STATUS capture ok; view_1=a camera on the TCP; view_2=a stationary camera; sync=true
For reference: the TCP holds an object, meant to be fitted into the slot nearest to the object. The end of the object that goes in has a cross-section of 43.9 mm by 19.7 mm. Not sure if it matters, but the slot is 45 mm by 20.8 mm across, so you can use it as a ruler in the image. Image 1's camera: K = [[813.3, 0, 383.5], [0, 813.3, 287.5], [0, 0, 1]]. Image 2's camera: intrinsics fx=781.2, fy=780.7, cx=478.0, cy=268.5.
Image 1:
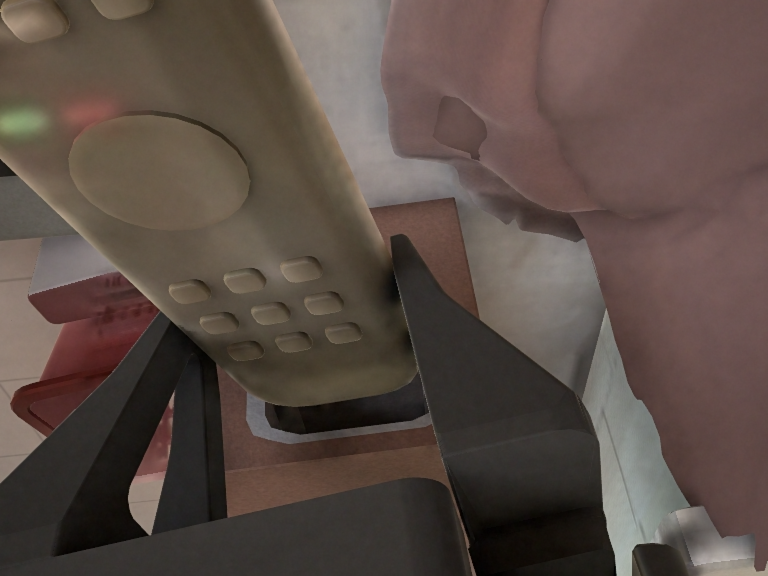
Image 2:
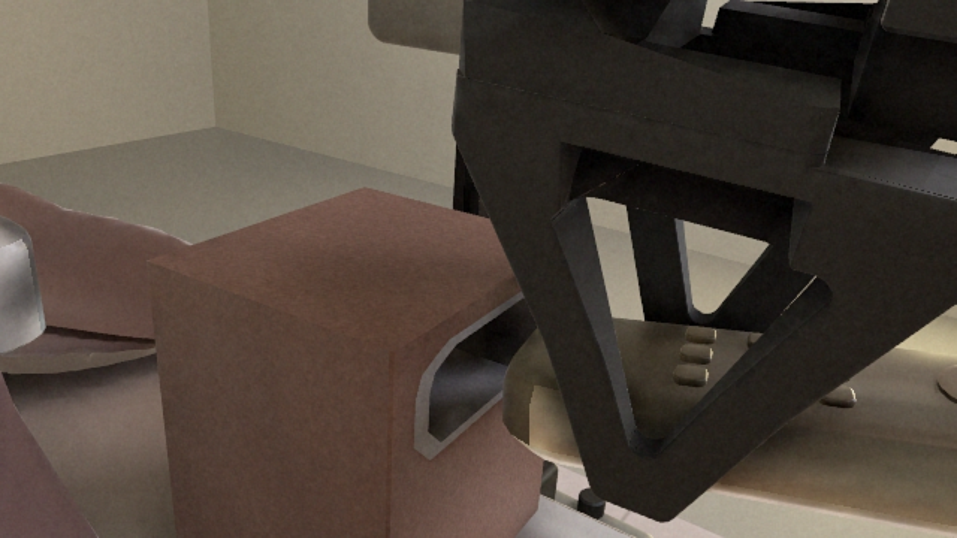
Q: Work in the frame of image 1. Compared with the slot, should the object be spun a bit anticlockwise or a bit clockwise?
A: anticlockwise

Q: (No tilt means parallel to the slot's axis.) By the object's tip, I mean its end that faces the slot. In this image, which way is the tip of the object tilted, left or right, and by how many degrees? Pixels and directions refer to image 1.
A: Right, 12 degrees

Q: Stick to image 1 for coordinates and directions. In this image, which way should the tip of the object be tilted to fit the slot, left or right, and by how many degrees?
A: Left, 12 degrees

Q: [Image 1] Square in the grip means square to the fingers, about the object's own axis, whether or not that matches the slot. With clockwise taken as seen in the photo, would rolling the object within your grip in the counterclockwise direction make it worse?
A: No

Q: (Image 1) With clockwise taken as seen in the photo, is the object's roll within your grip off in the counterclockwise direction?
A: No

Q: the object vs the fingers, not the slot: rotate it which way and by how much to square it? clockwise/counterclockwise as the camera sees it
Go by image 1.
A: counterclockwise, 7°

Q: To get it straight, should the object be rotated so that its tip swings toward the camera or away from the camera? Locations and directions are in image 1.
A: Toward the camera

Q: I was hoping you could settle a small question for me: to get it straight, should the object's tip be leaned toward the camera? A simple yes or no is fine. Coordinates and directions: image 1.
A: Yes

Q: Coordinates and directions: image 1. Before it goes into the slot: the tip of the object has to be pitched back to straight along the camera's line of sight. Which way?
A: Toward the lens
